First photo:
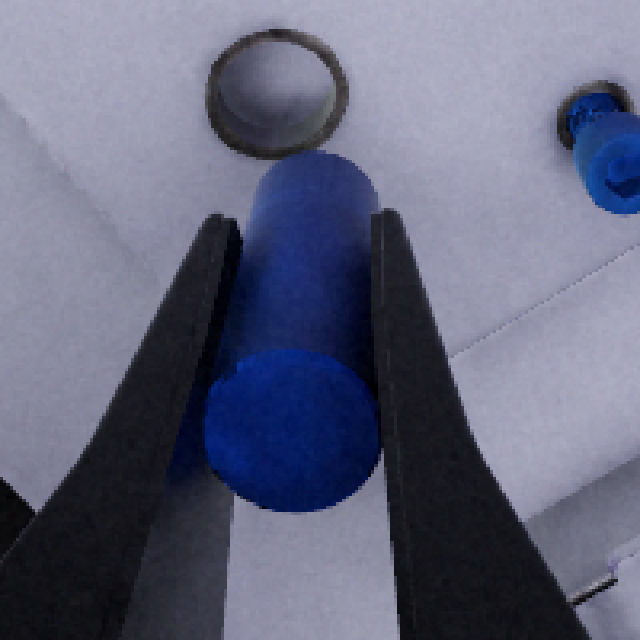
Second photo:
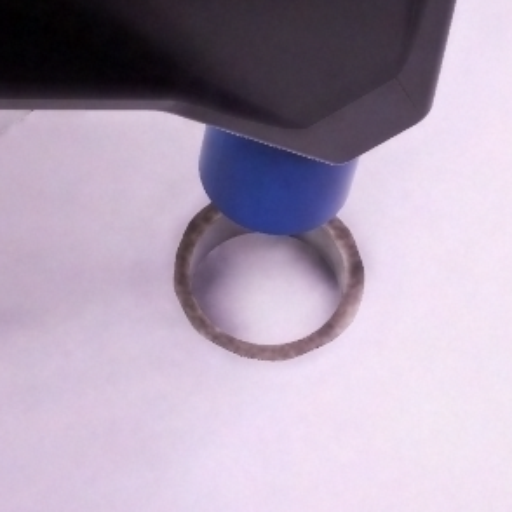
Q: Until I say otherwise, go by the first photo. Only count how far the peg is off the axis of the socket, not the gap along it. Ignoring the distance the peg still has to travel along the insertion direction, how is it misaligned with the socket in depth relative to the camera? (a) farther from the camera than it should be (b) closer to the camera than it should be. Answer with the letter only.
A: a
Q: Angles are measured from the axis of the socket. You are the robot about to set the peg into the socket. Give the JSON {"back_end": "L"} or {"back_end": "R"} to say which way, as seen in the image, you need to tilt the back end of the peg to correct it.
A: {"back_end": "R"}
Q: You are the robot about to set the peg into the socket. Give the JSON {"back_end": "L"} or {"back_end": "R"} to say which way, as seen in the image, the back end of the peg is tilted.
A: {"back_end": "L"}
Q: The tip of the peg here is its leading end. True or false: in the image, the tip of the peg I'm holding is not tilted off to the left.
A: True
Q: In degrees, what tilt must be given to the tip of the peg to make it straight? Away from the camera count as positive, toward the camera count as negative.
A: -6°
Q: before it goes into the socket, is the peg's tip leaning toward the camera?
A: no
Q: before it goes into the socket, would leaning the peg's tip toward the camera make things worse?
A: no
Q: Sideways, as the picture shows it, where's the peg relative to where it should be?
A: Too far right
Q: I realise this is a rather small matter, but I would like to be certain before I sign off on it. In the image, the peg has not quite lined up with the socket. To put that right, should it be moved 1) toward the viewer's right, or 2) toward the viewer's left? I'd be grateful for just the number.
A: 2
